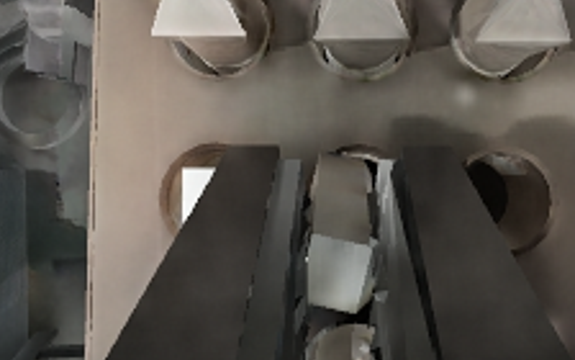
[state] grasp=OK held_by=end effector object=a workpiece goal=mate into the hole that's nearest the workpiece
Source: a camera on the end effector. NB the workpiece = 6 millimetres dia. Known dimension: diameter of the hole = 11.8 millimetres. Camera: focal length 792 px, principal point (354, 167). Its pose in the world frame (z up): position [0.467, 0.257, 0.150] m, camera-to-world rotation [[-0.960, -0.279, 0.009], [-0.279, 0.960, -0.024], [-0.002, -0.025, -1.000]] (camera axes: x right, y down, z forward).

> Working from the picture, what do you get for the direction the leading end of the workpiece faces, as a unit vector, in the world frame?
[0.10, -0.28, -0.96]

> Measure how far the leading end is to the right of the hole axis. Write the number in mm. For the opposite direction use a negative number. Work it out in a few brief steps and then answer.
Leading end at (340, 180), hole at (358, 200)
Gap along the axis ≈ 3.6 mm
Pushed straight in, it lands at (340, 180)
Its miss has a component of 17.6 px left
Scale that way ≈ 8.49 px/mm
Offset = 17.6 / 8.49 = 2.1 mm
=> -2.1

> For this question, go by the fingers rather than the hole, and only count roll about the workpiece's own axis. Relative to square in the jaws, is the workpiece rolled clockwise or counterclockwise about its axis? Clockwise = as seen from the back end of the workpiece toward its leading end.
clockwise

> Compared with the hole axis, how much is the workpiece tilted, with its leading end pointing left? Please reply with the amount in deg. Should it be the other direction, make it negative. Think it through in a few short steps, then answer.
Leading end at (340, 180)
20 mm back along its center line: (340, 245)
If it were straight, that would be at (335, 178)
The difference has a component of 4.1 px right
At about 11.3 px/mm, that's 4.1 / 11.3 = 0.4 mm
Its back end leans asin(0.4 / 20) = 1° that way, so its leading end points left
=> +1

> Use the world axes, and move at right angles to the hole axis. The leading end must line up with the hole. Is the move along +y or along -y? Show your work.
Move right ≈ 2.1 mm, along [-0.96, -0.28, 0.00]
Move toward the bottom of the picture ≈ 2.3 mm, along [-0.28, 0.96, 0.00]
y: 2.1 × -0.28 + 2.3 × 0.96 = 1.6 mm
=> +y

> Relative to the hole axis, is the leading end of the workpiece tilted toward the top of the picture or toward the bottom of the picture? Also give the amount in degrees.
17° up

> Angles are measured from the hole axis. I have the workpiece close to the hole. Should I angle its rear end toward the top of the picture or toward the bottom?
Top

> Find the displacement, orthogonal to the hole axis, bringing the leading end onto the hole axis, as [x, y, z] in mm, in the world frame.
[-2.6, 1.7, 0.0]

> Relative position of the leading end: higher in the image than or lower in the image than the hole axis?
higher

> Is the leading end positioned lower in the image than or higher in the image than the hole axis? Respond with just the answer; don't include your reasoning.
higher

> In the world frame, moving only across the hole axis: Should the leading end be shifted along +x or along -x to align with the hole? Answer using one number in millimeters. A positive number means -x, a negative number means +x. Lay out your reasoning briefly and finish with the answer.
Move right ≈ 2.1 mm, along [-0.96, -0.28, 0.00]
Move toward the bottom of the picture ≈ 2.3 mm, along [-0.28, 0.96, 0.00]
x: 2.1 × -0.96 + 2.3 × -0.28 = -2.7 mm
=> +2.7

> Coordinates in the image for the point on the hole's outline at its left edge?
(307, 200)

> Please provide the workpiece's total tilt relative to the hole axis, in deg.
17
